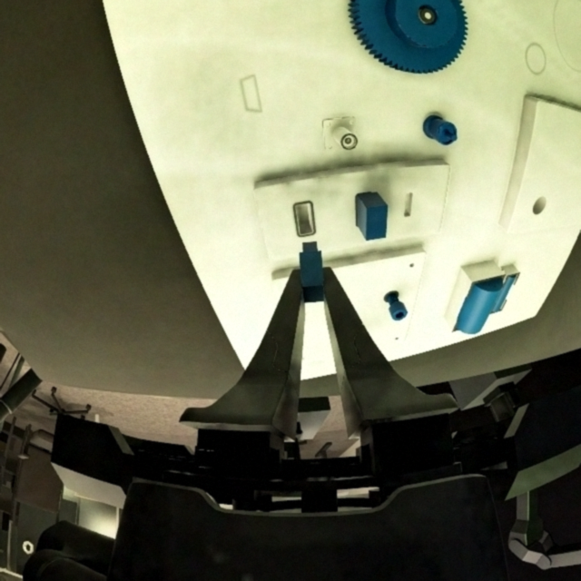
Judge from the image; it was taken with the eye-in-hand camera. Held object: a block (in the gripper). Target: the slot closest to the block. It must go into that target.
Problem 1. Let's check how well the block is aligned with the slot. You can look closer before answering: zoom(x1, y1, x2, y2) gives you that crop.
zoom(230, 180, 390, 340)
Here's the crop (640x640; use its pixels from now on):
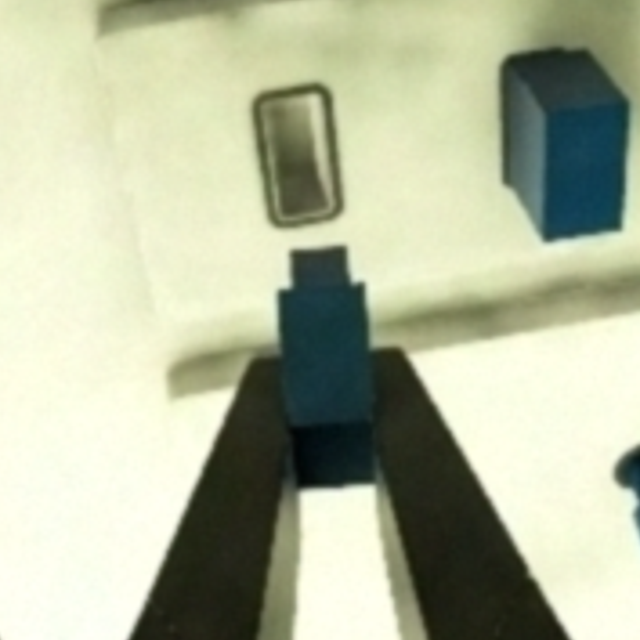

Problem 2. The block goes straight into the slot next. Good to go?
No. Swing the block's tail end 8° to the right and 2° away from the viewer, pivoting on its leading end. Move the block 2.6 mm to the right and 2.0 mm toward the viewer. Then guide it straight in.
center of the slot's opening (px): (299, 158)
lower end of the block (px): (325, 308)
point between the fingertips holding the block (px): (320, 378)
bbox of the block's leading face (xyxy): [289, 244, 358, 368]
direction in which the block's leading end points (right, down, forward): [0.01, -0.69, 0.72]
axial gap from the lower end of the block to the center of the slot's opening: 31.7 mm
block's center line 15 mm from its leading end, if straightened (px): (348, 389)
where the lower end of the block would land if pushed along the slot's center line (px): (285, 175)
